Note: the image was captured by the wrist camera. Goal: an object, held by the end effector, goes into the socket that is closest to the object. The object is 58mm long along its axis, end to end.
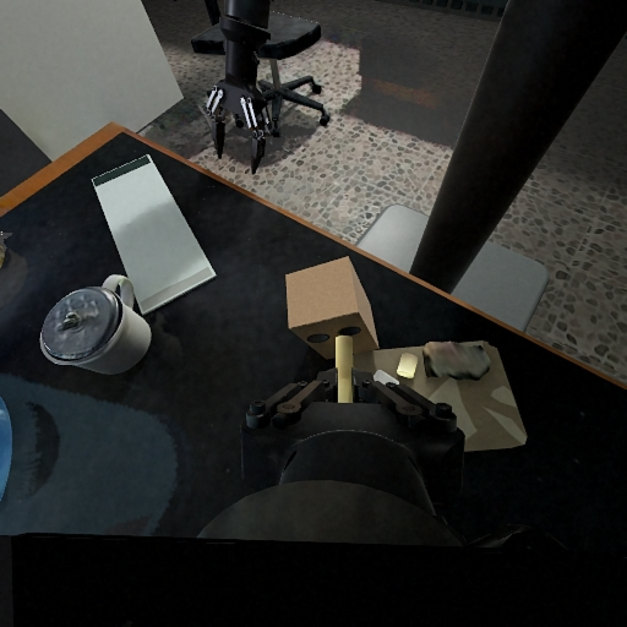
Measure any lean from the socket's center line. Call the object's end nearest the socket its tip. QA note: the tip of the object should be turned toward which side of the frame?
Left
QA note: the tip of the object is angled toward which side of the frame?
Right
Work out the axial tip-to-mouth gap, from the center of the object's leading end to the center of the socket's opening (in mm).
6.5 mm
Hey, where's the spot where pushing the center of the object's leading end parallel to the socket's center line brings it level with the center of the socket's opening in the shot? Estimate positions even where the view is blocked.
(342, 331)
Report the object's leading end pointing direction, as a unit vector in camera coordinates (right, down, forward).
[0.03, -0.91, 0.40]
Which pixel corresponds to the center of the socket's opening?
(349, 331)
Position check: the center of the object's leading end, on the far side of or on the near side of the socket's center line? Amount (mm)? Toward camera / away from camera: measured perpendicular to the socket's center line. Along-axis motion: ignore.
Hard to tell from this view: somewhere between 6.0 mm to the near side and 6.0 mm to the far side. A closer look or another angle would help.
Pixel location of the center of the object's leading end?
(343, 338)
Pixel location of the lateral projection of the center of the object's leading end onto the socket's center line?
(350, 338)
